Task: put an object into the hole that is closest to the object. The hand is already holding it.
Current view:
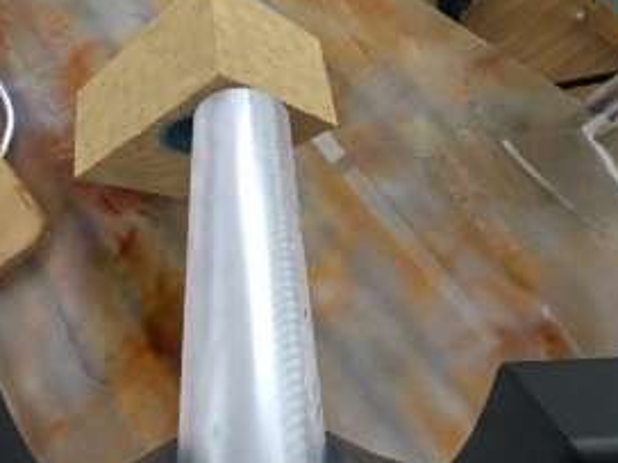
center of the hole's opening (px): x=208, y=135
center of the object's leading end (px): x=241, y=119
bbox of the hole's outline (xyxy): [164, 113, 251, 153]
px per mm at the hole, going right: 2.1
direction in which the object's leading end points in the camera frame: [-0.04, -0.81, 0.58]
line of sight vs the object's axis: 49.5°
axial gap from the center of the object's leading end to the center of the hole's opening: 6 mm
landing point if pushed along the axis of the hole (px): x=239, y=107
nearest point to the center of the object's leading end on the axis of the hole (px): x=209, y=147
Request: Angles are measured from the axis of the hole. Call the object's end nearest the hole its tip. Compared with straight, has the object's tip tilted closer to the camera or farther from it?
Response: Farther from the camera.
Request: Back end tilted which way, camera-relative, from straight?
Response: Toward the camera.
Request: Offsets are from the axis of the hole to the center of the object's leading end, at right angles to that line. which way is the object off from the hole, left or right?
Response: right
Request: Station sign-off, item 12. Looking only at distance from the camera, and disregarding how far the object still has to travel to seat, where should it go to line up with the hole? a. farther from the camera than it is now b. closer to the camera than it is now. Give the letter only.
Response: a
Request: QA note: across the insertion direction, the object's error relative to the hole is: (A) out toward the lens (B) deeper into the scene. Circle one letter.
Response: A
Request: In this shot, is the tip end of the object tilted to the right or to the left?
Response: It's tilted to the right.
